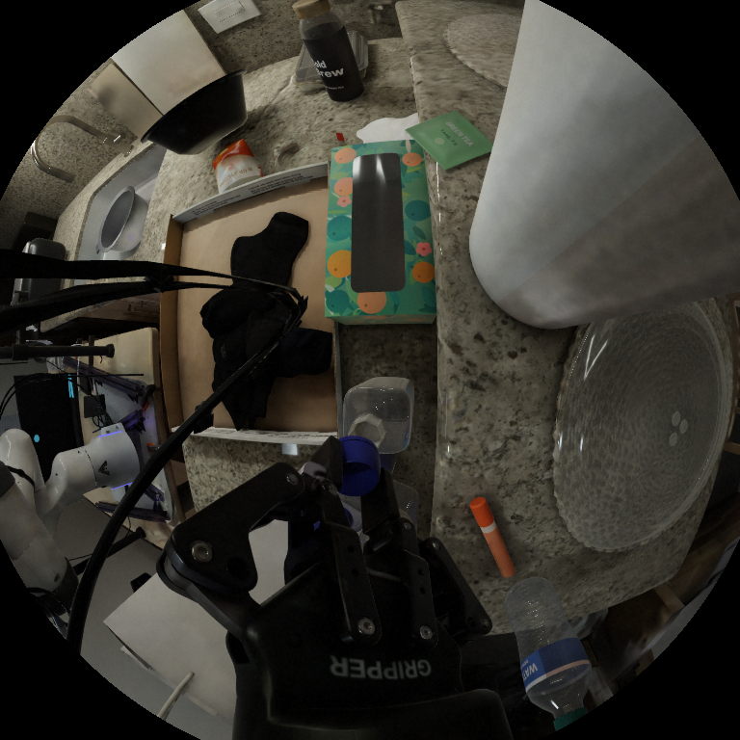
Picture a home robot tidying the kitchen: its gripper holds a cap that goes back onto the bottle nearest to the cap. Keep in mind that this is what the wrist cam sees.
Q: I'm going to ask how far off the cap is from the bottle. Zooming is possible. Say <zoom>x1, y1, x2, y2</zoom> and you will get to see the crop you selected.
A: <zoom>300, 390, 410, 500</zoom>
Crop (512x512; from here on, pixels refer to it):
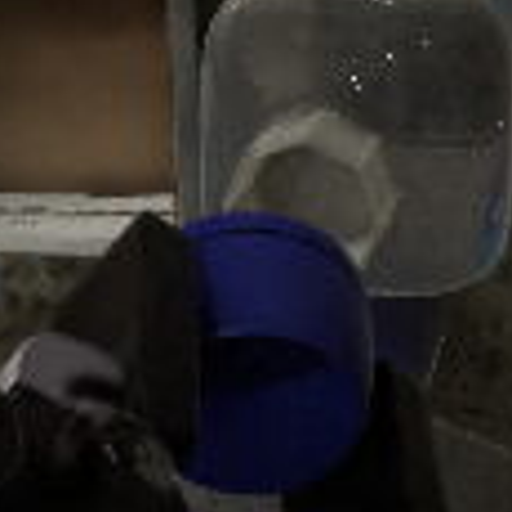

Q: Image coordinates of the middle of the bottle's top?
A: (302, 215)

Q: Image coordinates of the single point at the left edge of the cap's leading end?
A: (123, 319)

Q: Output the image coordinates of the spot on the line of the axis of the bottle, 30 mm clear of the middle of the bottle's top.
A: (258, 278)

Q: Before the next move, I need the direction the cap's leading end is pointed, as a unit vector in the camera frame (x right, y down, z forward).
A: [-0.09, -0.32, 0.94]

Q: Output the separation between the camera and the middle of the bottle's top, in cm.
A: 20.3 cm

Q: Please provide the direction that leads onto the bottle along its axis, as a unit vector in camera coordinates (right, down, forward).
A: [0.18, -0.05, 0.98]

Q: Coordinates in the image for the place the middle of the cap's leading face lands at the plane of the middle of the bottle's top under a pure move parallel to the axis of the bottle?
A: (301, 228)

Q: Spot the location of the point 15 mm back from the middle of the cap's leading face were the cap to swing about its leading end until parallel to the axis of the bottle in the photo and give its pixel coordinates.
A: (215, 354)

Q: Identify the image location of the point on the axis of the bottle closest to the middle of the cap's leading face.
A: (247, 295)

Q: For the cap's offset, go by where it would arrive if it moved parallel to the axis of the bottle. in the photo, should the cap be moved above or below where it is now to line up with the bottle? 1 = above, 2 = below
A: 1

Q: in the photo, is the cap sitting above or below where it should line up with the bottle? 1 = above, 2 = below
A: 2

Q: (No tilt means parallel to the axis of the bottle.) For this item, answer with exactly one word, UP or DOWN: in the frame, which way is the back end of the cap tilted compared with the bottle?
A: DOWN
